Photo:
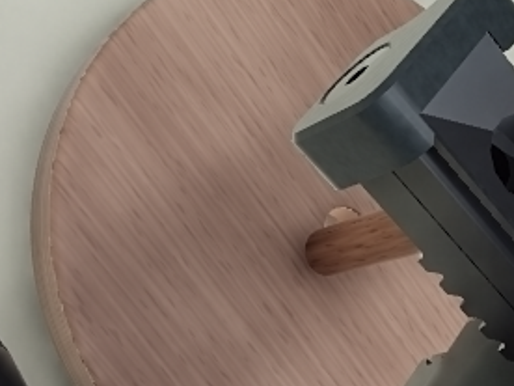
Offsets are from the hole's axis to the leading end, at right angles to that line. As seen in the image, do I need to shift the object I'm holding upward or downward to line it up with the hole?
upward
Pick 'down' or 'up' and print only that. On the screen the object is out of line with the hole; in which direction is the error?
down
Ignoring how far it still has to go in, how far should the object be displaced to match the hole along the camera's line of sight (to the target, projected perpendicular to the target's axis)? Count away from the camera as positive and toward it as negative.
+8.2 mm
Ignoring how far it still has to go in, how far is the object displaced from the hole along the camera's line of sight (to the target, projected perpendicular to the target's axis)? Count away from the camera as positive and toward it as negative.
-8.2 mm
